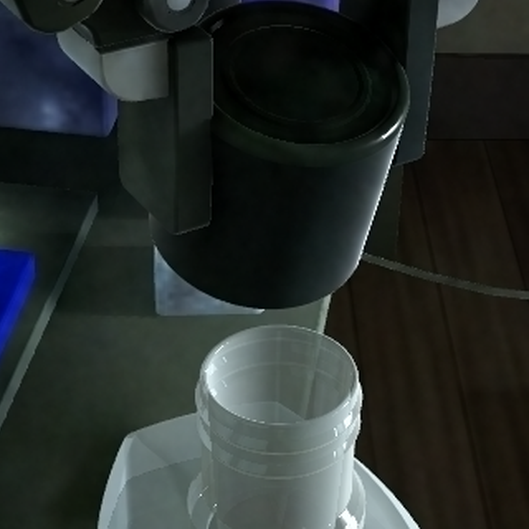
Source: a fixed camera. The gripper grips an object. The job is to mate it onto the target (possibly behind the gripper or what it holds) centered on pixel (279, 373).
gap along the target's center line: 49.2 mm
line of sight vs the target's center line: 50°
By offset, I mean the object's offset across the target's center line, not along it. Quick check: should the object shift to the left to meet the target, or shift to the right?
It should shift to the right.
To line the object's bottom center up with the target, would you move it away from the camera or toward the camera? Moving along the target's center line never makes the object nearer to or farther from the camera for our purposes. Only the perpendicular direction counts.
away
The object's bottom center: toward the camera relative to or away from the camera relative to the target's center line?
toward
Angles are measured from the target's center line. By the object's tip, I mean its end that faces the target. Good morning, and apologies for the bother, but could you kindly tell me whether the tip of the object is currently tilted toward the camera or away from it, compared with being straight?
Away
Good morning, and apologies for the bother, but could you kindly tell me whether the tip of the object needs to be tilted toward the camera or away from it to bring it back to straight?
Toward
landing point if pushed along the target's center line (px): (252, 420)
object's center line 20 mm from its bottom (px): (275, 154)
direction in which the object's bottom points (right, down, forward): [-0.24, 0.67, 0.70]
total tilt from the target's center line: 15°
